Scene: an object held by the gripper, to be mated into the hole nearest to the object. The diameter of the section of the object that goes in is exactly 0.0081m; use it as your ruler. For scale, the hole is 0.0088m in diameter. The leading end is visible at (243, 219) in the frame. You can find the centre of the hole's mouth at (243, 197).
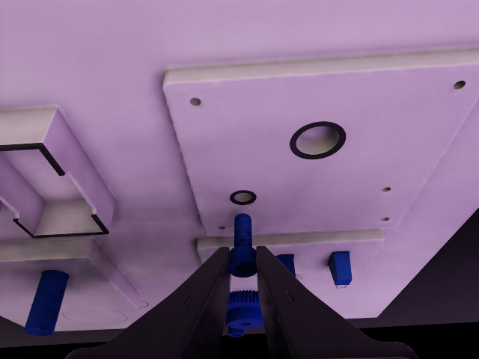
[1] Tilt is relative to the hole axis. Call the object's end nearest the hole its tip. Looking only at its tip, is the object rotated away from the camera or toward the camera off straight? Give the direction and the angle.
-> Away from the camera, 12°

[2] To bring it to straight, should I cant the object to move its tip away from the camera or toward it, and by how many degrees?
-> Tip toward the camera, 12°

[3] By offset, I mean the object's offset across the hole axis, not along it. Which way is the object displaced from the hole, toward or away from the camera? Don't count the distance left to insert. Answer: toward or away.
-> away

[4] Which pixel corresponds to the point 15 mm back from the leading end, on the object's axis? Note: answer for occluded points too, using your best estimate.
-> (243, 244)

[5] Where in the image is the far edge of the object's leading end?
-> (243, 224)

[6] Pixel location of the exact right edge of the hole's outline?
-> (252, 197)

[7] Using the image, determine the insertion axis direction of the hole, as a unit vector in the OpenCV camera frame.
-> [-0.03, -0.80, 0.60]

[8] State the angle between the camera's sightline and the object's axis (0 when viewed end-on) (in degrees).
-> 48

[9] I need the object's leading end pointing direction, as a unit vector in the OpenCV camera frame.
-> [0.00, -0.66, 0.75]

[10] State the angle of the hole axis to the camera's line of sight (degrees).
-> 56

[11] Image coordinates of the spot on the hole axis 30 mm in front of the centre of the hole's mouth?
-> (245, 254)

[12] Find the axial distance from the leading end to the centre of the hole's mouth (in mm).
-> 9.9

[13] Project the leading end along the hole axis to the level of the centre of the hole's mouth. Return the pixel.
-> (242, 201)

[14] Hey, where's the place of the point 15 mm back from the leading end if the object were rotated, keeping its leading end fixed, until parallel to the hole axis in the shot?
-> (244, 247)

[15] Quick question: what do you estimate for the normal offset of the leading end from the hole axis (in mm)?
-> 3.5

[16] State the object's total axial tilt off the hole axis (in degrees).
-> 12
